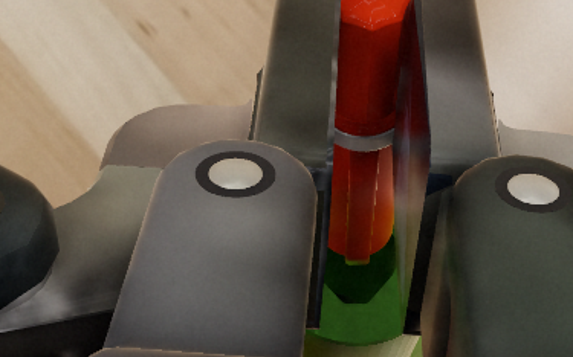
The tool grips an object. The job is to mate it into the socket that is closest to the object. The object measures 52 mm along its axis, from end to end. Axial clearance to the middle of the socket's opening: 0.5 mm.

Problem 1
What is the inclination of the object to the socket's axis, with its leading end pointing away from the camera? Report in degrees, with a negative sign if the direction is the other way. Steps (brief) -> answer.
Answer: Leading end at [355, 228]
30 mm back along its center line: [362, 118]
If it were straight, that would be at [383, 118]
The difference has a component of 4.1 px nearer to the camera
At about 6.7 px/mm, that's 4.1 / 6.7 = 0.6 mm
Its tail end leans asin(0.6 / 30) = 1° that way, so its leading end points further from the camera
Answer: +1
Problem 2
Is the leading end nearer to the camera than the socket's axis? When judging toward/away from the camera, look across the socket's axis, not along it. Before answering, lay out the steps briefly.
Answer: Leading end at [355, 228], socket at [353, 256]
Gap along the axis ≈ 0.5 mm
Pushed straight in, it lands at [355, 230]
Its miss has a component of 25.9 px further from the camera
Scale that way ≈ 5.94 px/mm
Offset = 25.9 / 5.94 = 4.4 mm
Answer: no
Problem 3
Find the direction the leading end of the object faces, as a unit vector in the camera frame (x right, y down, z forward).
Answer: [-0.04, 0.46, 0.89]
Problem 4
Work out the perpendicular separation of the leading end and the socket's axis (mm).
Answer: 4.4 mm
